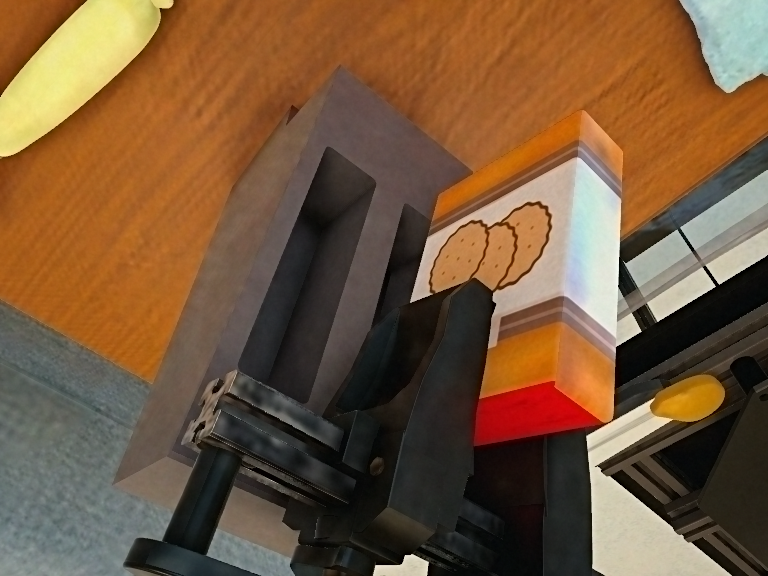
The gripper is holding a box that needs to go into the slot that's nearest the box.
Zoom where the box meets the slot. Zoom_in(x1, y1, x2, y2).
zoom_in(210, 70, 670, 530)
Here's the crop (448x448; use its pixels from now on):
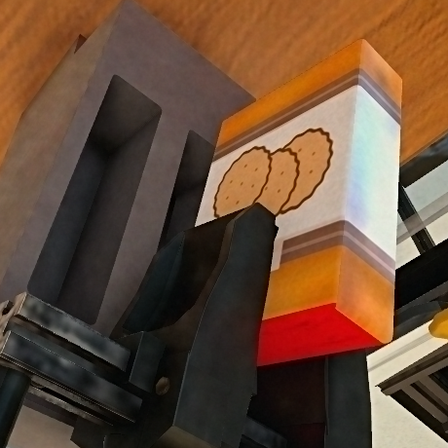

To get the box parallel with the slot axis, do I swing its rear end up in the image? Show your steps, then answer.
Leading end at (218, 234)
30 mm back along its center line: (308, 197)
If it were straight, that would be at (304, 188)
The difference has a component of 10.0 px down in the image
At about 4.39 px/mm, that's 10.0 / 4.39 = 2.3 mm
Its rear end leans asin(2.3 / 30) = 4° that way, so its leading end points up in the image
Answer: yes

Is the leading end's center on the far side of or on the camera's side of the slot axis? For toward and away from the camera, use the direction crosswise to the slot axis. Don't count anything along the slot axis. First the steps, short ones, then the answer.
Leading end at (218, 234), slot at (189, 238)
Gap along the axis ≈ 8.1 mm
Pushed straight in, it lands at (198, 245)
Its miss has a component of 4.3 px away from the camera
Scale that way ≈ 2.55 px/mm
Offset = 4.3 / 2.55 = 1.7 mm
Answer: far side

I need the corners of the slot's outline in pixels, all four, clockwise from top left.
(189, 127), (232, 159), (190, 377), (131, 346)

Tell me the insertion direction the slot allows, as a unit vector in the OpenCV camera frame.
[-0.60, 0.38, 0.70]

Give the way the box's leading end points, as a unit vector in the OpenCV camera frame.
[-0.63, 0.31, 0.71]

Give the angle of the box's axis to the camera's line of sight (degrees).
48

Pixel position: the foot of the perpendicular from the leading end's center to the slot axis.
(209, 228)
